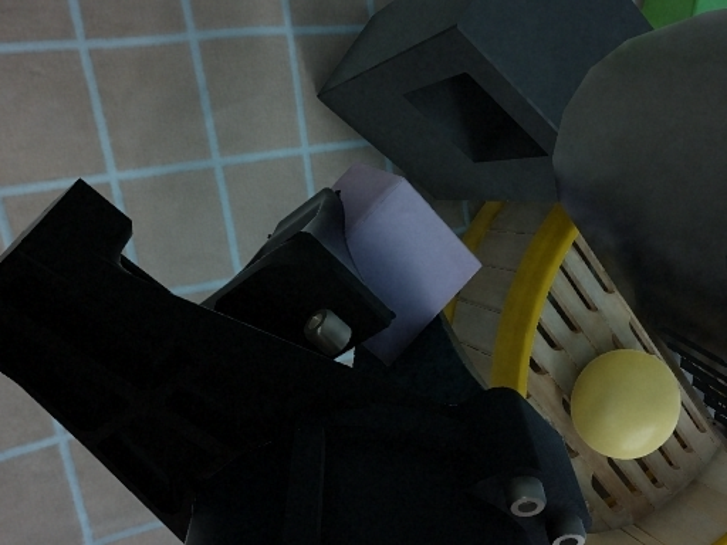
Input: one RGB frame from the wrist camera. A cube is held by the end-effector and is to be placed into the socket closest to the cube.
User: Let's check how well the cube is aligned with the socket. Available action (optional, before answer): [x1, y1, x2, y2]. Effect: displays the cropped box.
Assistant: [310, 0, 700, 390]
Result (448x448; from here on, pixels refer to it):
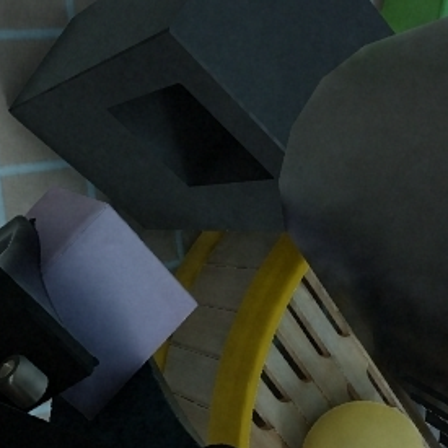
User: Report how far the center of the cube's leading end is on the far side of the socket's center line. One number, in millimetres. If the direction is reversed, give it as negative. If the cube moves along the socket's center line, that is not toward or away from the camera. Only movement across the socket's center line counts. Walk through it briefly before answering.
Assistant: Leading end at (123, 239), socket at (184, 141)
Gap along the axis ≈ 36.0 mm
Pushed straight in, it lands at (196, 127)
Its miss has a component of 18.6 px closer to the camera
Scale that way ≈ 1.67 px/mm
Offset = 18.6 / 1.67 = 11.1 mm
So: -11.1
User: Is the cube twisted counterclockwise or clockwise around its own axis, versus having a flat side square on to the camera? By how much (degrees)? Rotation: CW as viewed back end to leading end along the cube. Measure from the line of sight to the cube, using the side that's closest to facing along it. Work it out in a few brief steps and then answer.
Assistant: Across its leading end, its midline runs from (78, 190) to (163, 284)
Square to the camera, that would run from (71, 192) to (174, 286)
So it's rolled about 26° clockwise
So: clockwise, 26°
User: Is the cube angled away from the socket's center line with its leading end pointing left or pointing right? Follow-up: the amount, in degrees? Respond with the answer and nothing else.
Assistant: right, 9°
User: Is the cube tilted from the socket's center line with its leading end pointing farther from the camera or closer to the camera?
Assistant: closer
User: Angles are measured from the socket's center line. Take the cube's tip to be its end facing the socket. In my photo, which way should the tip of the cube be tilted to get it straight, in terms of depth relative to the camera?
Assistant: Away from the camera
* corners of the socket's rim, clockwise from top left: (104, 109), (179, 82), (275, 179), (188, 186)
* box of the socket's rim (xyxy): [104, 82, 275, 186]
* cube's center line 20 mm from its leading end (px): (70, 297)
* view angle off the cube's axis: 80°
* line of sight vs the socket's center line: 65°
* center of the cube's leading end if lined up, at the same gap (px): (116, 247)
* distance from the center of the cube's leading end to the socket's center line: 11.2 mm
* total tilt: 10°
